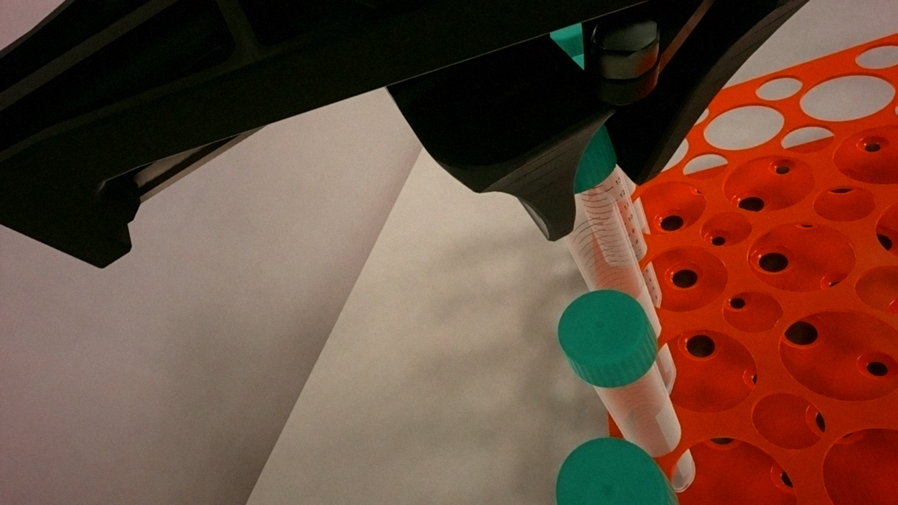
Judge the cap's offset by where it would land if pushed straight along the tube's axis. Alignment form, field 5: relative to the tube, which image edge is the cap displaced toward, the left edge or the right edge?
Right edge
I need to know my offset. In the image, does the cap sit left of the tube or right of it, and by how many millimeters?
Right of it, 2.0 mm
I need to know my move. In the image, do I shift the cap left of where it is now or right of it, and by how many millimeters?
Left of it, 2.0 mm
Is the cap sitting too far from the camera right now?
Yes
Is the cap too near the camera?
No
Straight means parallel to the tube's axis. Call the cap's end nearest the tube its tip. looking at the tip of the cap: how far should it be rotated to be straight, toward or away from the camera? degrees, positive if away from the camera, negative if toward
+5°
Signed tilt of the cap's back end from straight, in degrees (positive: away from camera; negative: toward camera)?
+5°
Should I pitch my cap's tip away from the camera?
Yes.
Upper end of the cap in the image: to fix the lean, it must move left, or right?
left
